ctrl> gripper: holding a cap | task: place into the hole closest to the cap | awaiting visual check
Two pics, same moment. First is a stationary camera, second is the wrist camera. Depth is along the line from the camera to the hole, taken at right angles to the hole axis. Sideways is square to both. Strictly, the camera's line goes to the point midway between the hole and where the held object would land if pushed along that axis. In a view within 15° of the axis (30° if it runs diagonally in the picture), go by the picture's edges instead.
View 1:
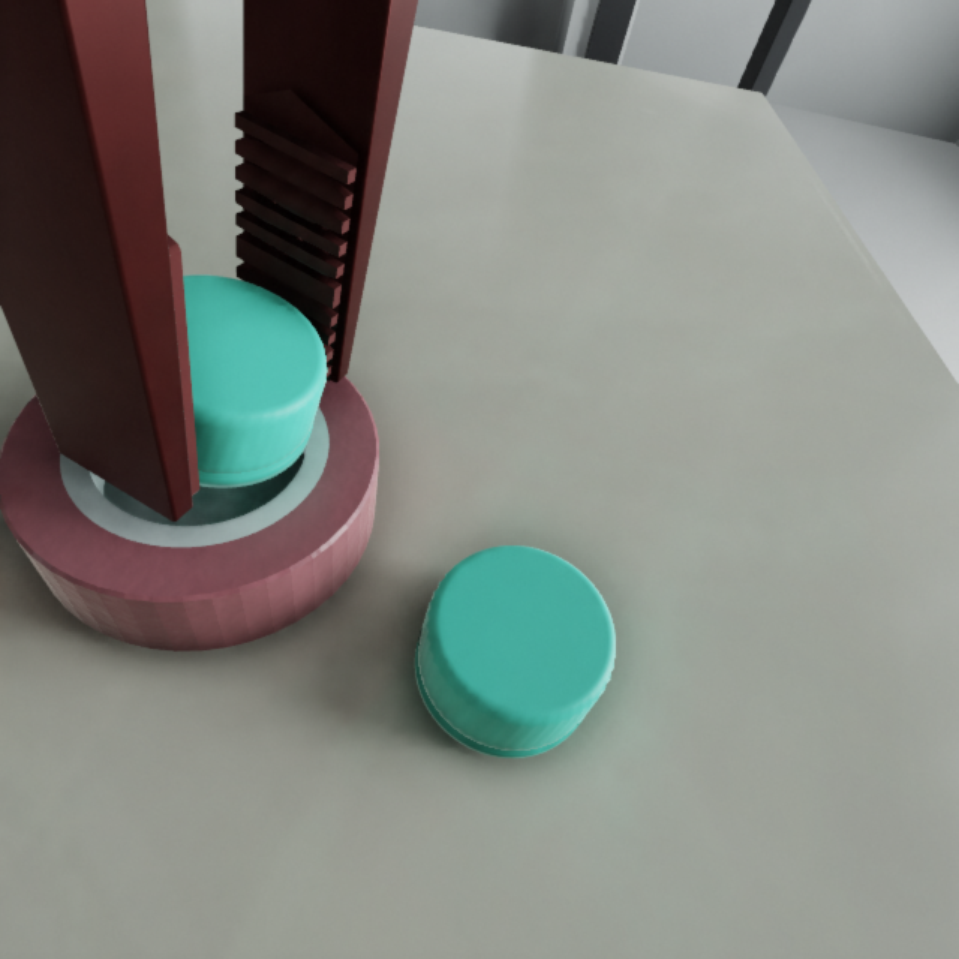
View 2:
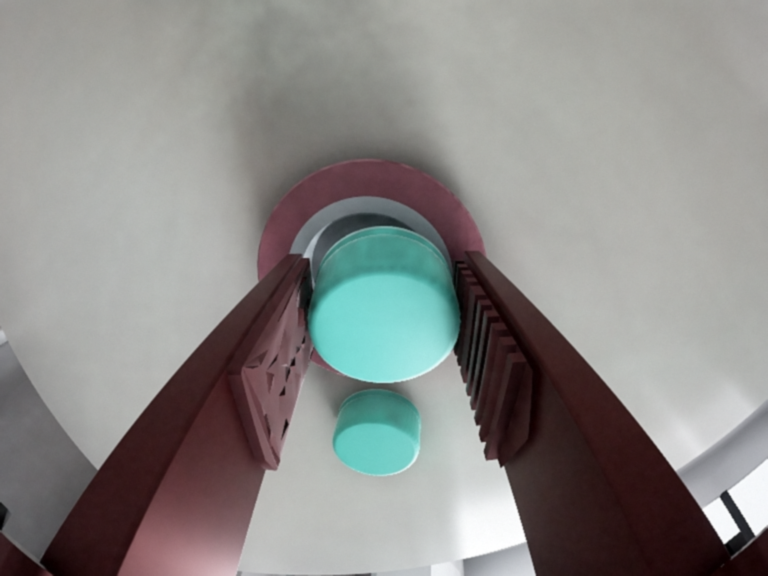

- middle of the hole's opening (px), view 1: (201, 441)
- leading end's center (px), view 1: (216, 409)
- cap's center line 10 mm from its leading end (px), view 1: (222, 371)
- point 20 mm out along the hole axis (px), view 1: (181, 356)
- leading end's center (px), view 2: (383, 288)
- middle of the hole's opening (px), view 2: (367, 282)
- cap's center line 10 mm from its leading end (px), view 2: (384, 313)
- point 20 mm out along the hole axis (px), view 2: (354, 314)
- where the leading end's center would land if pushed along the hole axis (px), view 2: (385, 282)
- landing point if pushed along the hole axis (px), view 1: (219, 426)

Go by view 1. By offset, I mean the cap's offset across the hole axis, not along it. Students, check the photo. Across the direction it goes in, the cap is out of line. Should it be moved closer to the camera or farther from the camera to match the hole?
Closer

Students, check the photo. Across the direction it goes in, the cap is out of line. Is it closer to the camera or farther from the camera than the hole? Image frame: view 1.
Farther

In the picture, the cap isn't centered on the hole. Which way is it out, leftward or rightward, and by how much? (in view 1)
Rightward, 3.5 mm

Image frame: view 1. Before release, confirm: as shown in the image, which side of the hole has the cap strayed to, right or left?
Right

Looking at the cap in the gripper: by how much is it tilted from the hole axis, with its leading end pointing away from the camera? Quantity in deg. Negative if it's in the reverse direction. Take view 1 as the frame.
7

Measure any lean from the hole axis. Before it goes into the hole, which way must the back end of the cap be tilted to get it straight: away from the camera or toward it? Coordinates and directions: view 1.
The back end must be tilted 7° away from the camera.

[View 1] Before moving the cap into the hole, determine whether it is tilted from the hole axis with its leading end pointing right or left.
left

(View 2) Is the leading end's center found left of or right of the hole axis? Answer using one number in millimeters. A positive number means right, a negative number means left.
4.4
